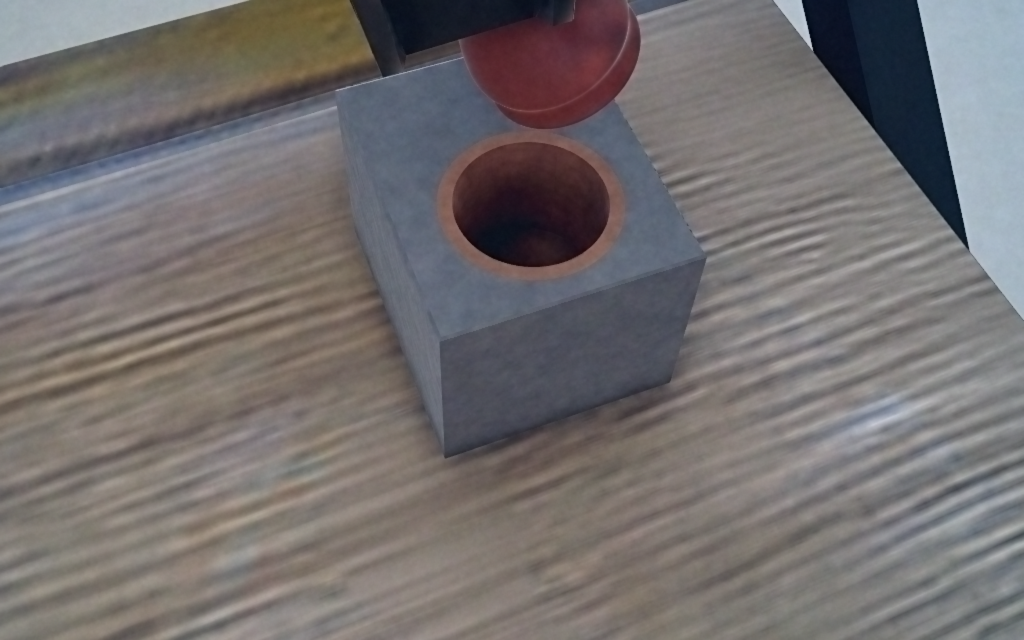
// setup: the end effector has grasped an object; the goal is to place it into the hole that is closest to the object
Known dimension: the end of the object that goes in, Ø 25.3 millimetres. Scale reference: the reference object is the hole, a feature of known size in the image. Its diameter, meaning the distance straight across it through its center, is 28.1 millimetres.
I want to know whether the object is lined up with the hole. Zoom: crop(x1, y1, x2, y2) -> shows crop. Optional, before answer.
crop(350, 0, 850, 500)
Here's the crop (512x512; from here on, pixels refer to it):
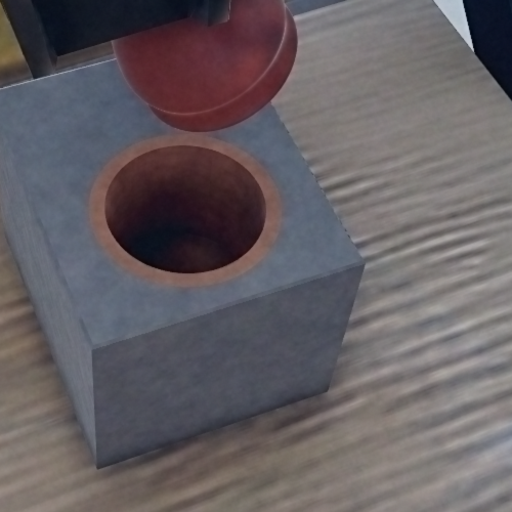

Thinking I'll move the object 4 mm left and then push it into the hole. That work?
Not yet. Swing the object's tail end 25° right and 11° away from the camera, pivoting on its bottom. Then make that move, and slide it straight in.

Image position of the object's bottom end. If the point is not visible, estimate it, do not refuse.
(219,61)

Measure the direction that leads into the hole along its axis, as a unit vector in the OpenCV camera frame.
[-0.03, 0.53, 0.84]

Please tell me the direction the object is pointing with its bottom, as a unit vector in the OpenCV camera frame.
[0.41, 0.36, 0.84]

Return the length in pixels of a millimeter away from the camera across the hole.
4.5

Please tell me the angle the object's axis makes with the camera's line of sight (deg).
41°

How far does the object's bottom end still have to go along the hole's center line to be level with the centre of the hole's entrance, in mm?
36 mm

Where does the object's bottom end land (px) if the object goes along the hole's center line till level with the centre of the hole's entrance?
(206,211)

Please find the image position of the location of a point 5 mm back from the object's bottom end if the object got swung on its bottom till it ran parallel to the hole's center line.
(222,36)
